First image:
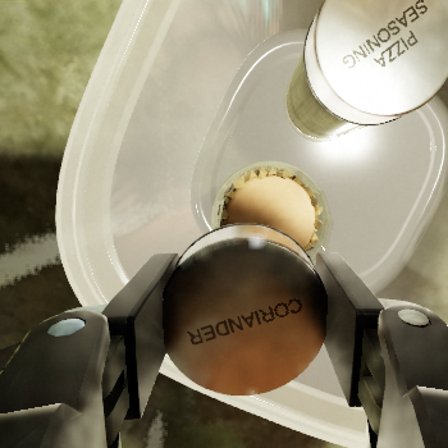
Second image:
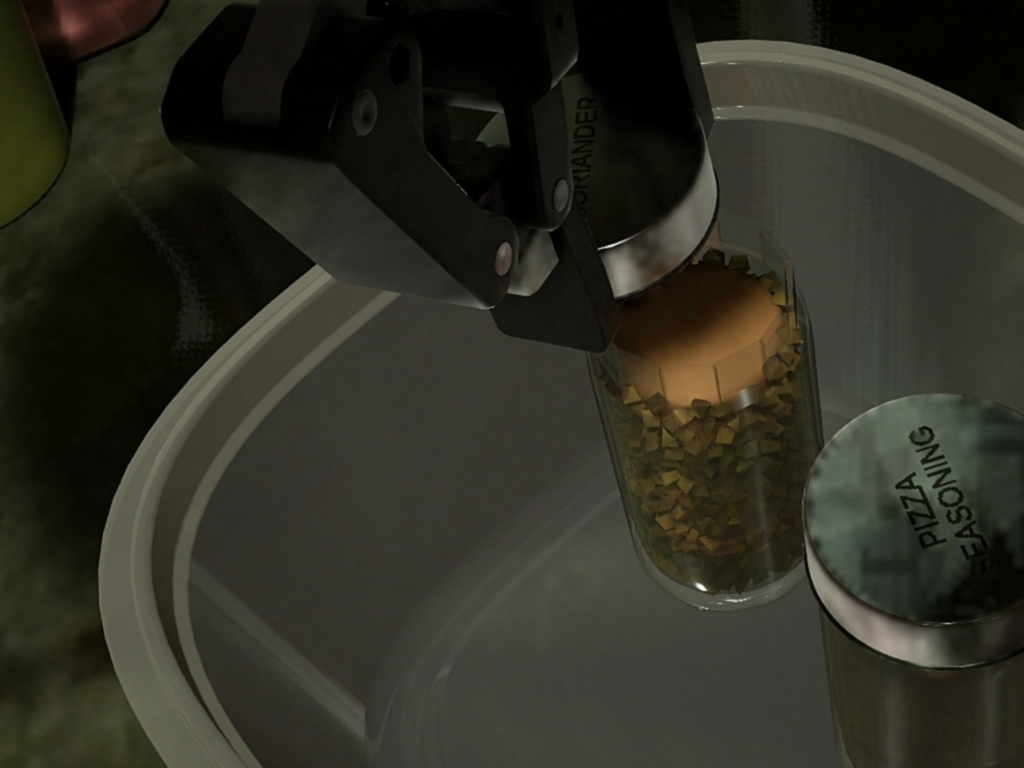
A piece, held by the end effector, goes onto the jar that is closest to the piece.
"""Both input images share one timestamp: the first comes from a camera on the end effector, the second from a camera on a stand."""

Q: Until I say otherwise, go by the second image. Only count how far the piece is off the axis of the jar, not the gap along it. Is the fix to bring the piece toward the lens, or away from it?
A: Toward the lens, 17 mm.
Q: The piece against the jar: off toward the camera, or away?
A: away
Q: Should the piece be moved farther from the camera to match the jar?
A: No
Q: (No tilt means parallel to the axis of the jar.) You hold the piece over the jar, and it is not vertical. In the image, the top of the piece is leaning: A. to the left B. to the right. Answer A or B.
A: A
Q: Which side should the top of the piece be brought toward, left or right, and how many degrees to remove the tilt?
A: Right, 3°
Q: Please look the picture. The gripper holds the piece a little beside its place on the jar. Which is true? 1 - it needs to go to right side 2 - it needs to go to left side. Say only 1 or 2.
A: 1
